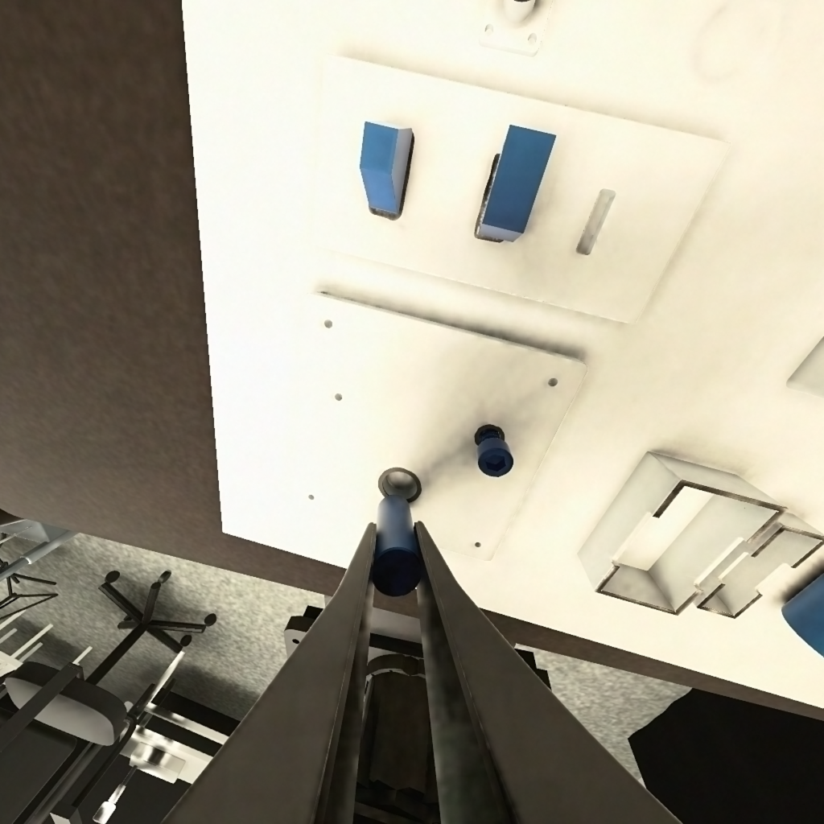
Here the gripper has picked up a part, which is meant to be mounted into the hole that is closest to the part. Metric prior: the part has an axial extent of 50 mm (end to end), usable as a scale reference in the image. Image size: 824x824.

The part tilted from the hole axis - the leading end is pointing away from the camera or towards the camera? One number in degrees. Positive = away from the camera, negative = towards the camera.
24
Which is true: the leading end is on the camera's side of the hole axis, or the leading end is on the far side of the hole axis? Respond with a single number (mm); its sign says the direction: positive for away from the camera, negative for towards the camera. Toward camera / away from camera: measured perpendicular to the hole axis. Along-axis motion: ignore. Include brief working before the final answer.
Leading end at (393, 510), hole at (399, 486)
Gap along the axis ≈ 5.0 mm
Pushed straight in, it lands at (395, 503)
Its miss has a component of 17.1 px away from the camera
Scale that way ≈ 1.6 px/mm
Offset = 17.1 / 1.6 = 10.7 mm
So: 10.7
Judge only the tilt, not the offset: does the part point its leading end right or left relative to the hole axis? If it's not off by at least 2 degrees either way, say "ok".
left
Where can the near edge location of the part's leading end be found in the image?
(397, 494)
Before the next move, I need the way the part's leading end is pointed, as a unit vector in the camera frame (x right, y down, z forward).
[-0.08, -0.04, 1.00]
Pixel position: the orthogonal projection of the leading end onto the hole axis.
(397, 493)
